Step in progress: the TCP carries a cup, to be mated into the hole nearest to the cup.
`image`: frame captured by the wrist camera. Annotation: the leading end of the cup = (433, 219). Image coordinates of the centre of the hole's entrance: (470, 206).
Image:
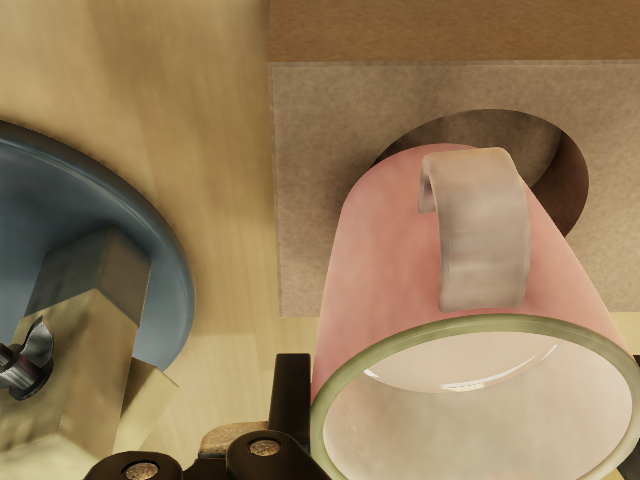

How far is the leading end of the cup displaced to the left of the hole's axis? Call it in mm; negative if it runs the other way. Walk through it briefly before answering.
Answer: Leading end at (433, 219), hole at (470, 206)
Gap along the axis ≈ 1.9 mm
Pushed straight in, it lands at (432, 214)
Its miss has a component of 38.7 px left
Scale that way ≈ 3.86 px/mm
Offset = 38.7 / 3.86 = 10.0 mm
Final answer: 10.0

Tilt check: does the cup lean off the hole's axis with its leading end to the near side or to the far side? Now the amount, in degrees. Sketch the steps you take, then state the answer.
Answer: If it were straight, the cup would be seen about 44° from end-on
It's seen about 40° from end-on
Its tail end leans 44 - 40 = 4° to the near side, so its leading end points to the far side
Final answer: 4 degrees to the far side

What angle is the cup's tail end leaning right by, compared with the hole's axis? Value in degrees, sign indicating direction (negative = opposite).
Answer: 0
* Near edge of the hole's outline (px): (451, 113)
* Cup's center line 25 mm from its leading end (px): (446, 286)
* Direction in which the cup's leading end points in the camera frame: [-0.01, -0.66, 0.75]
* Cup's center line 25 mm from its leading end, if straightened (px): (448, 290)
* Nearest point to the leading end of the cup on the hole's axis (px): (471, 210)
